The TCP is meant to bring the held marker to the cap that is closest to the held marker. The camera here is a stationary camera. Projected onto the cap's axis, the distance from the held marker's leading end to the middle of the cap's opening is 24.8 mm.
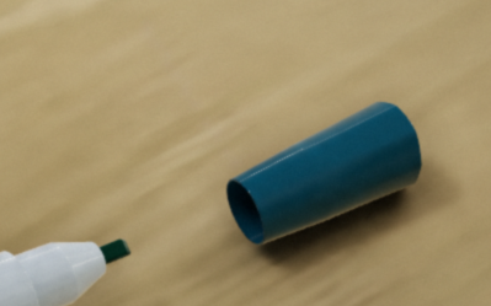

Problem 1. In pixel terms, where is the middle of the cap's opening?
[245, 212]

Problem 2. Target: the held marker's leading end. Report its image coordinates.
[130, 244]

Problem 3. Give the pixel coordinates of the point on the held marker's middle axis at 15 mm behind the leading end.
[61, 273]

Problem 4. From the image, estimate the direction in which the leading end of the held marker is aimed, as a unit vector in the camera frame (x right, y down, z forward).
[0.86, -0.34, 0.39]

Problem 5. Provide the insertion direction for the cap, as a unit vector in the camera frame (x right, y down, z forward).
[0.86, -0.39, 0.33]

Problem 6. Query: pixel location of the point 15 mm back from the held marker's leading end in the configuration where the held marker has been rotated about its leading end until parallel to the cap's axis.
[61, 276]

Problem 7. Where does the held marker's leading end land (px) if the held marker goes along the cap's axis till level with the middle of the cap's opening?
[242, 193]

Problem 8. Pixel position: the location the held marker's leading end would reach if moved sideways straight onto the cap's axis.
[133, 263]

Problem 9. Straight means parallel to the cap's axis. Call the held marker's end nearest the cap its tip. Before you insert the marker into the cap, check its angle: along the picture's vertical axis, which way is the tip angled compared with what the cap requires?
Down

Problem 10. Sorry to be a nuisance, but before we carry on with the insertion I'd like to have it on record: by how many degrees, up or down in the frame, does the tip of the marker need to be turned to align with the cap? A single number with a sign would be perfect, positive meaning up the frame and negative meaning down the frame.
+2°

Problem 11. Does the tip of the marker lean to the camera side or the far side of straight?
It leans to the far side, by 3°.

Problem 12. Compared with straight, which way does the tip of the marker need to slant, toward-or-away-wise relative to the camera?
Toward the camera

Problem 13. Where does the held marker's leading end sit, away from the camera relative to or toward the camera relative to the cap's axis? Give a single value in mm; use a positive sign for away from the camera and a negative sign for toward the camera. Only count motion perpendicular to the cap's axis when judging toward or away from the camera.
-2.9

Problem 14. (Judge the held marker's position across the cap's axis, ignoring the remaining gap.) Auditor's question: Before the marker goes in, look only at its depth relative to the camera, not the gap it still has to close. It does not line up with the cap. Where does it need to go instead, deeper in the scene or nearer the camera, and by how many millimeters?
Deeper in the scene, 2.9 mm
